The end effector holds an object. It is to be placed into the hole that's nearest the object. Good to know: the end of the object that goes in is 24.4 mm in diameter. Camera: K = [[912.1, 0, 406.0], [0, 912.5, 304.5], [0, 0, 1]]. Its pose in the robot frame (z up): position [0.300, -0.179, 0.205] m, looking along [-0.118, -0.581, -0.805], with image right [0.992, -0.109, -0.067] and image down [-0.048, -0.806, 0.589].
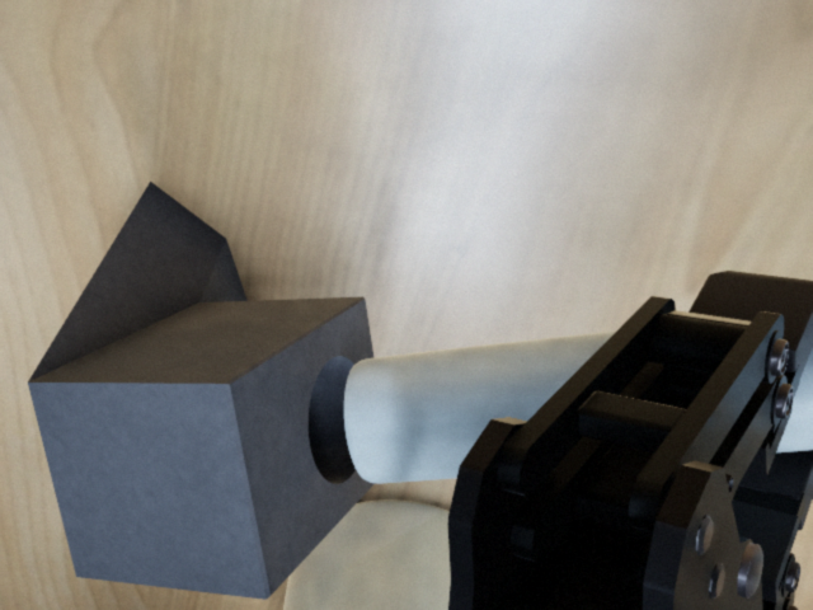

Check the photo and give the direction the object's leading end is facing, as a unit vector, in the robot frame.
[-0.98, -0.16, -0.09]
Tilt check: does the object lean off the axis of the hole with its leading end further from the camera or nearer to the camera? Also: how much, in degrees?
Nearer, 7°
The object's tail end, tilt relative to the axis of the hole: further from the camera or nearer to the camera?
Further
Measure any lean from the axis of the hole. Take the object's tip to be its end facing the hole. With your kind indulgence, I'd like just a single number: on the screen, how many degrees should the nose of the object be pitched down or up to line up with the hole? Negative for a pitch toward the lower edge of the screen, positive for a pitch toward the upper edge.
+6°
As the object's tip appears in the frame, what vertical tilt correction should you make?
Tip tilted up
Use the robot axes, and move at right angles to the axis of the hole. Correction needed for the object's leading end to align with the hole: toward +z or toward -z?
-z
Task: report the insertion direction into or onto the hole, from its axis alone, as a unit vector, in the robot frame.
[-0.96, -0.16, -0.25]
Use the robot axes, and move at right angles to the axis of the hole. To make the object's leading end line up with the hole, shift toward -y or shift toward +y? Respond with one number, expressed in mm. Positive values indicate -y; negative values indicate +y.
5
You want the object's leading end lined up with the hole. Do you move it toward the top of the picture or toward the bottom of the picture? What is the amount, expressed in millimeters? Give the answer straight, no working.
0 mm
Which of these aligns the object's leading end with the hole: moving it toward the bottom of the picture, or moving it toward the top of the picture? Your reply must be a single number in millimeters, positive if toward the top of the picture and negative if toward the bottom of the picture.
0
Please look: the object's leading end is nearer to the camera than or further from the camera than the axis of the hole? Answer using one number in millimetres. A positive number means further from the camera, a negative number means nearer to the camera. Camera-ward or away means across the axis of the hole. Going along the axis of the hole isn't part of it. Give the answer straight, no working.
-8
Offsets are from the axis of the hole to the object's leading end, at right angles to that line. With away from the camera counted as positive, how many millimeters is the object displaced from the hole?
-8 mm
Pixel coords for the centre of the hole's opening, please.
[340, 419]
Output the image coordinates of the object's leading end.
[363, 421]
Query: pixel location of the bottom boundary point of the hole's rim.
[338, 483]
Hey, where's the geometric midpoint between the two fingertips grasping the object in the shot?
[773, 360]
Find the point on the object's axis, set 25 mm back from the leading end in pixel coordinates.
[487, 409]
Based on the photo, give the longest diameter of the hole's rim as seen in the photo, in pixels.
127 px
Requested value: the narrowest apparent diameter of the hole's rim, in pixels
60 px
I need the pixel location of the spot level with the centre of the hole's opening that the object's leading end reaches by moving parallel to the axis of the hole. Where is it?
[320, 420]
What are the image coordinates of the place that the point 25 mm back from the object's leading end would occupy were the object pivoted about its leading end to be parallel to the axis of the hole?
[484, 424]
